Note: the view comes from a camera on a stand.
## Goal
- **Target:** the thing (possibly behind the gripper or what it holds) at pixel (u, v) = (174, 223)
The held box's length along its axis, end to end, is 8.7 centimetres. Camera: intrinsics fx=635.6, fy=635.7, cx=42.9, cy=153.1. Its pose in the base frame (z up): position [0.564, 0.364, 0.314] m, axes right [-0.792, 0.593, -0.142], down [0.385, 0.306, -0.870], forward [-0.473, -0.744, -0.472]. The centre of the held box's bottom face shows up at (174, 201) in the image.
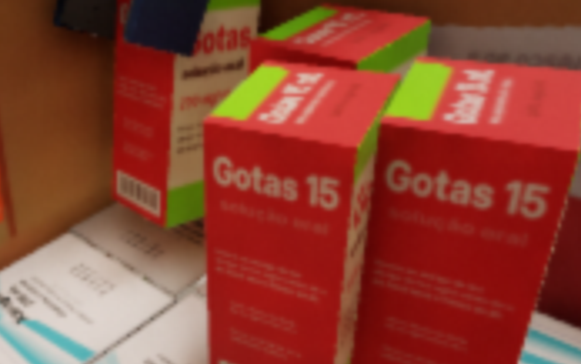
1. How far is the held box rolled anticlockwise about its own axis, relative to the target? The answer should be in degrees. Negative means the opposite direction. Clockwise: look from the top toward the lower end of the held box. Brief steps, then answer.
Across its lower end, its midline runs from (136, 213) to (209, 190)
Matched to the target, that would run from (139, 214) to (206, 189)
So it's rolled about 5° clockwise
So: -5

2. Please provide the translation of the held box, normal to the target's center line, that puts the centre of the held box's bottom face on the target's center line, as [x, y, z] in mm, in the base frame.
[-0.5, -1.5, 0.0]

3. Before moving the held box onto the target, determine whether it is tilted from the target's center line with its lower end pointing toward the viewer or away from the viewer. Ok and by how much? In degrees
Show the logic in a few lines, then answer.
If it were straight, the held box would be seen about 56° from end-on
It's seen about 66° from end-on
Its top leans 66 - 56 = 10° away from the viewer, so its lower end points toward the viewer
So: toward, 10°

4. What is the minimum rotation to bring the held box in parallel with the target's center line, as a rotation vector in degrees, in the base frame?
[-2, 11, 0]

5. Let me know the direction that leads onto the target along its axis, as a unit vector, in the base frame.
[0.00, 0.00, -1.00]

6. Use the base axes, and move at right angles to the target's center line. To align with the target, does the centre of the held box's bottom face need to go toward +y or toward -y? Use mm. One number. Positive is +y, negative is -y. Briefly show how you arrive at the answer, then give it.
Move to the right ≈ -0.7 mm, along [-0.70, 0.71, 0.00]
Move away from the viewer ≈ 1.4 mm, along [-0.71, -0.70, 0.00]
y: -0.7 × 0.71 + 1.4 × -0.7 = -1.5 mm
So: -1.5

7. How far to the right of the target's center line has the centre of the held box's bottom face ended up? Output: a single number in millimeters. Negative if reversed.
0.7

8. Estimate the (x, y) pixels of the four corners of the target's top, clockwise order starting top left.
(67, 228), (173, 168), (286, 218), (175, 297)

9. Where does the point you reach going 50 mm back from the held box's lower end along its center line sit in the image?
(182, 81)

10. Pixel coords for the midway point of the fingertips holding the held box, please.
(118, 37)

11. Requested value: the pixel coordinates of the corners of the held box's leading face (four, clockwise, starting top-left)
(111, 198), (182, 178), (239, 204), (165, 229)

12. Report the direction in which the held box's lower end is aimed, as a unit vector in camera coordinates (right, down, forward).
[0.01, 0.94, 0.35]

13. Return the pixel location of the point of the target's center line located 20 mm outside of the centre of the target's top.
(171, 183)

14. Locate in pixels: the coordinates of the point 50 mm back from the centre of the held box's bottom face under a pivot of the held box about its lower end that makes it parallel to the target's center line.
(168, 88)
